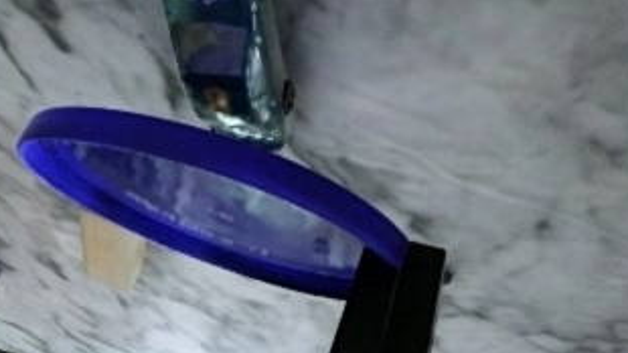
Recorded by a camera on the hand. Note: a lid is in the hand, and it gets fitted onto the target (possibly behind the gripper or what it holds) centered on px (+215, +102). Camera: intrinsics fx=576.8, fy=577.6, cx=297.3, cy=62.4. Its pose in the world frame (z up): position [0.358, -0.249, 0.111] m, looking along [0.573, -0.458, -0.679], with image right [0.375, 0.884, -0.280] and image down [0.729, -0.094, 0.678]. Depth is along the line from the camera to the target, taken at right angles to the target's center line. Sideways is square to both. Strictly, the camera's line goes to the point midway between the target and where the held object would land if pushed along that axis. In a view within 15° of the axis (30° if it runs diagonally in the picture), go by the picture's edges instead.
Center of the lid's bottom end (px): x=222, y=201
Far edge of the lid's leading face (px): x=198, y=232
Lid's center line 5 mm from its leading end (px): x=213, y=223
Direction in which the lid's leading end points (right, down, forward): [0.30, -0.82, 0.49]
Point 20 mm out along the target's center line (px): x=182, y=166
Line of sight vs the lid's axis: 76 degrees
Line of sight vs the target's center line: 54 degrees
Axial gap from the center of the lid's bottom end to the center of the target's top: 25 mm
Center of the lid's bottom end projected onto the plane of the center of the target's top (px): x=258, y=119
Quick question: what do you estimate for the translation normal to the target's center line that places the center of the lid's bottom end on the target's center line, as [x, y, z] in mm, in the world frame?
[-7.0, -9.2, 0.0]
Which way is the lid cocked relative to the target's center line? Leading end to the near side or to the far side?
Near side
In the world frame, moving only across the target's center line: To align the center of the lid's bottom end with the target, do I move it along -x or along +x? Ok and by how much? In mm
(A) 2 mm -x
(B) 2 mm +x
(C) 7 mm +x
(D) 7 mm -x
D
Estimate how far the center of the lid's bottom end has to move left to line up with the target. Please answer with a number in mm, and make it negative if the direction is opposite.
12
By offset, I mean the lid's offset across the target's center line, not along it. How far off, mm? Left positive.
-12 mm
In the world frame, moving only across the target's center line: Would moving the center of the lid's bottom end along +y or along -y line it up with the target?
-y
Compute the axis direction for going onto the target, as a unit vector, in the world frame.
[0.00, 0.00, -1.00]
